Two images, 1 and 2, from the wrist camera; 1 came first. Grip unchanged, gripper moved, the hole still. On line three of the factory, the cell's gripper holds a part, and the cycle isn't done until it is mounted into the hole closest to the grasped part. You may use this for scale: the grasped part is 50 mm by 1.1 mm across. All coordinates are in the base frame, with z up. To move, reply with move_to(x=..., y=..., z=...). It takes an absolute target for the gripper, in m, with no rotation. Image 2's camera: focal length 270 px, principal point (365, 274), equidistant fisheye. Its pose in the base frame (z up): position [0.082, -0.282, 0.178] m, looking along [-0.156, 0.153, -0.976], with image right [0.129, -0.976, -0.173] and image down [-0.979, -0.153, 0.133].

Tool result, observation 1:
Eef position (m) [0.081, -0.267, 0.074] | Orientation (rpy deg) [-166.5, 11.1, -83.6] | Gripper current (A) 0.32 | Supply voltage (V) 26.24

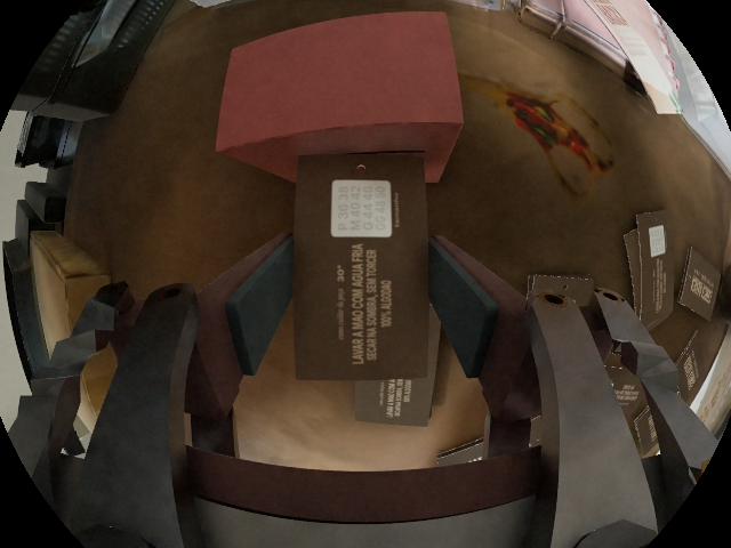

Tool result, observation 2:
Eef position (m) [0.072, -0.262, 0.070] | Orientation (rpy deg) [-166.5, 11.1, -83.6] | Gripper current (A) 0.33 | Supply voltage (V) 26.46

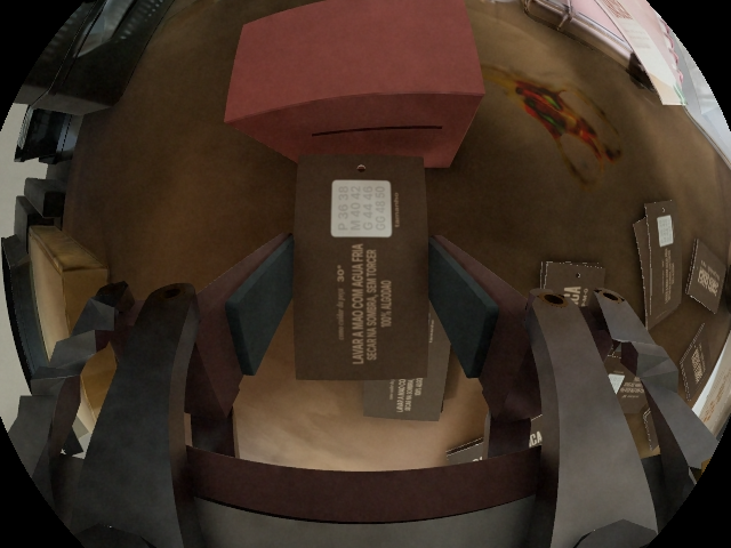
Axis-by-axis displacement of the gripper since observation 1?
[-0.009, 0.005, -0.004]
